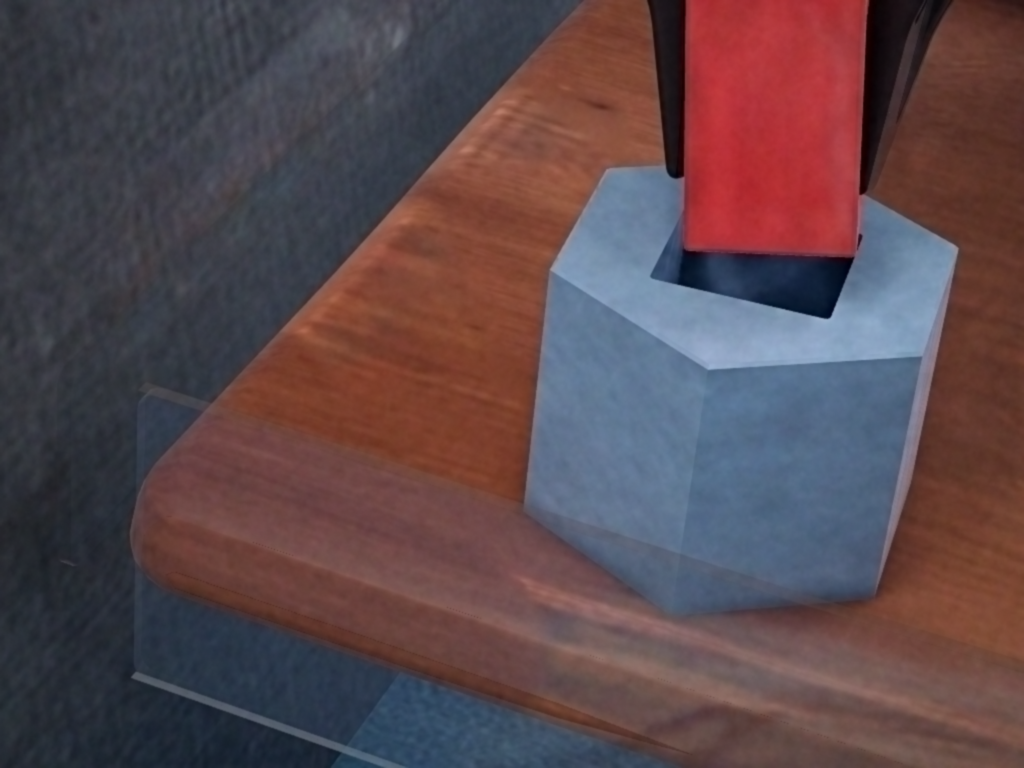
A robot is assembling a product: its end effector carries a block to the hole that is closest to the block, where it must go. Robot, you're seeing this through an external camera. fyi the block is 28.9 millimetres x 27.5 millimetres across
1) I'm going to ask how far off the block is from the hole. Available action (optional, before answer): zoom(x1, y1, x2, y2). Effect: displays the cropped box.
zoom(510, 0, 990, 480)
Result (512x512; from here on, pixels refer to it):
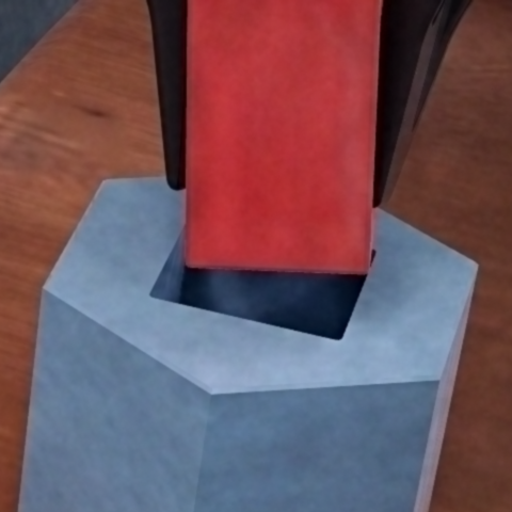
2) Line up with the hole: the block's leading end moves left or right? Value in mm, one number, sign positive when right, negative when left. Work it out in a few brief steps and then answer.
Leading end at (282, 240), hole at (264, 272)
Gap along the axis ≈ 6.9 mm
Pushed straight in, it lands at (276, 277)
Its miss has a component of 12.2 px right
Scale that way ≈ 6.18 px/mm
Offset = 12.2 / 6.18 = 2.0 mm
Answer: -2.0
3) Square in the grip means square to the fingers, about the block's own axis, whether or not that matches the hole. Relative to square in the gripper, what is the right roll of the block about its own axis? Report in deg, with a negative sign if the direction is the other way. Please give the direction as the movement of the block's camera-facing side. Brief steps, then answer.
Across its leading end, its midline runs from (192, 237) to (372, 244)
Square in the fingers, that would run from (194, 232) to (371, 248)
So it's rolled about 8° right
Answer: +8
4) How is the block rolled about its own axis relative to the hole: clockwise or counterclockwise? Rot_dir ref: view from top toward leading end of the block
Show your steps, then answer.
Across its leading end, its midline runs from (192, 237) to (372, 244)
Matched to the hole, that would run from (194, 232) to (371, 248)
So it's rolled about 8° counterclockwise
Answer: counterclockwise
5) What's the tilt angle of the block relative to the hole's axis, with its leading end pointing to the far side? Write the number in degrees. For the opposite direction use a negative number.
-9
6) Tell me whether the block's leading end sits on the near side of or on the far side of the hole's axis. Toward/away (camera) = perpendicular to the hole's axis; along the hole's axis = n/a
near side
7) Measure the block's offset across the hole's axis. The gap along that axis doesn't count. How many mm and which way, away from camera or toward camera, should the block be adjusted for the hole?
0.8 mm away from the camera.
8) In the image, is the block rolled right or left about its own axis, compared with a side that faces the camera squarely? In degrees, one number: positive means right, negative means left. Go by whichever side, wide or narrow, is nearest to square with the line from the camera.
-3
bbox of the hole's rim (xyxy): [148, 208, 377, 341]
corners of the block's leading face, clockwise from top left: (200, 206), (376, 213), (369, 276), (184, 269)
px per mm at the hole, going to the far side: 3.2
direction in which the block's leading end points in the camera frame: [0.02, 0.91, 0.42]
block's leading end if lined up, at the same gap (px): (270, 236)
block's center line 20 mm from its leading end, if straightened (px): (299, 131)
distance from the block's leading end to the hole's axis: 2.1 mm
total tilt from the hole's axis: 11 degrees
